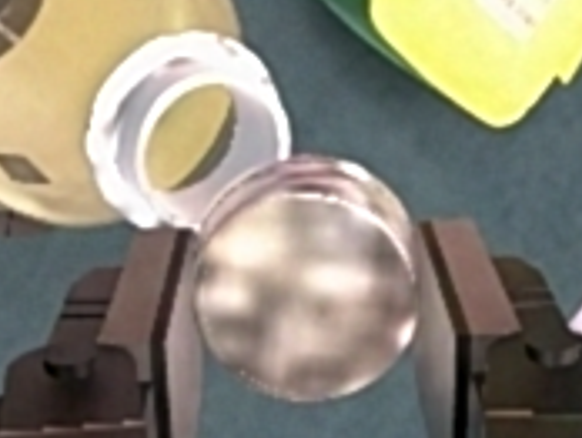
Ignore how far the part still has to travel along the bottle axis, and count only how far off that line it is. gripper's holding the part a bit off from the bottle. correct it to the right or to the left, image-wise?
to the right
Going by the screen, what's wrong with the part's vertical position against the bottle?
It's low
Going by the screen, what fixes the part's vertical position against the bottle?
Bring it higher
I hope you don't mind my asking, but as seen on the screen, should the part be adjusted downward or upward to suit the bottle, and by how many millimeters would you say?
Upward, 4.2 mm
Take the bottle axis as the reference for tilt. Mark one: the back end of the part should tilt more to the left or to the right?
right
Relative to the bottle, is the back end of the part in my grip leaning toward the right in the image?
No
